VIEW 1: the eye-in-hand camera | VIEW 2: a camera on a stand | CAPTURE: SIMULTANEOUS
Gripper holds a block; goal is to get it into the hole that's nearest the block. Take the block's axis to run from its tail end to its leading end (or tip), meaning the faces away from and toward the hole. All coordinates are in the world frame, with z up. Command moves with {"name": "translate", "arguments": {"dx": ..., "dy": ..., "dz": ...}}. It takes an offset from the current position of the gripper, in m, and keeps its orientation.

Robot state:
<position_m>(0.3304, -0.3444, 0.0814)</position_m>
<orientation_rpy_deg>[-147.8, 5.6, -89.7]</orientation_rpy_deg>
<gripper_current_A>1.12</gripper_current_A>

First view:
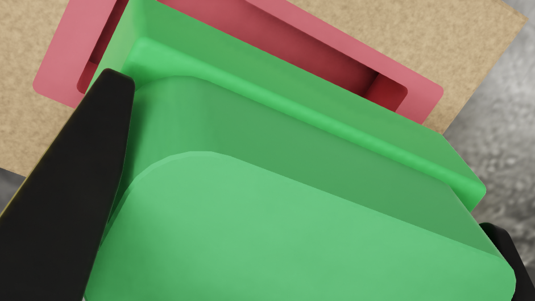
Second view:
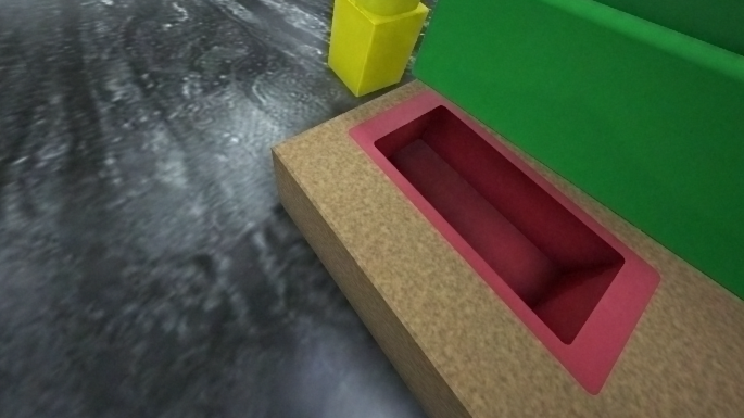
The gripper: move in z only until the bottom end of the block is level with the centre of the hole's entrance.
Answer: {"name": "translate", "arguments": {"dx": 0.0000, "dy": 0.0000, "dz": -0.0279}}
